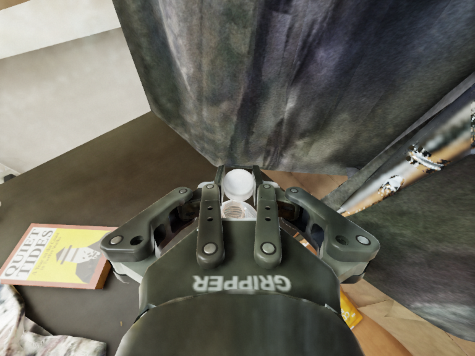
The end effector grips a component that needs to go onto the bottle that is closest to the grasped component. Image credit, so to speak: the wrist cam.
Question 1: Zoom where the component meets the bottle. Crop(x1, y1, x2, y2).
crop(170, 160, 270, 260)
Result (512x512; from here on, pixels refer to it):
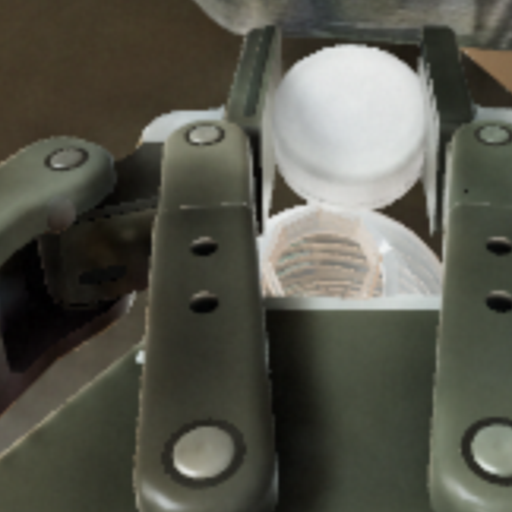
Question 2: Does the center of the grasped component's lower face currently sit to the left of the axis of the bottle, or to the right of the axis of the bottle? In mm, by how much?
right, 6.7 mm
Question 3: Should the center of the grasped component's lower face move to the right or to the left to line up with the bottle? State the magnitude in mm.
left, 6.7 mm
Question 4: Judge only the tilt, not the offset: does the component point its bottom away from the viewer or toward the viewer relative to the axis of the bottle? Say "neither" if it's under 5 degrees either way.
neither
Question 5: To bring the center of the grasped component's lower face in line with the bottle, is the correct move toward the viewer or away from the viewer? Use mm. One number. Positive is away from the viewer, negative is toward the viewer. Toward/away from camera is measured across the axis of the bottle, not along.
-15.0
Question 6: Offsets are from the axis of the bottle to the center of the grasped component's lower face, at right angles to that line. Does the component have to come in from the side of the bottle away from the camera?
Yes
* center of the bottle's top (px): (320, 257)
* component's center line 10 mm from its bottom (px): (351, 114)
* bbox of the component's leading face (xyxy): [273, 77, 427, 213]
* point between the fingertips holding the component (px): (351, 73)
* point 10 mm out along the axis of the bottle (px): (319, 237)
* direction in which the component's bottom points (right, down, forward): [-0.01, 0.53, 0.85]
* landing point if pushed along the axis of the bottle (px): (351, 186)
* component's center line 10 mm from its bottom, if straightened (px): (350, 115)
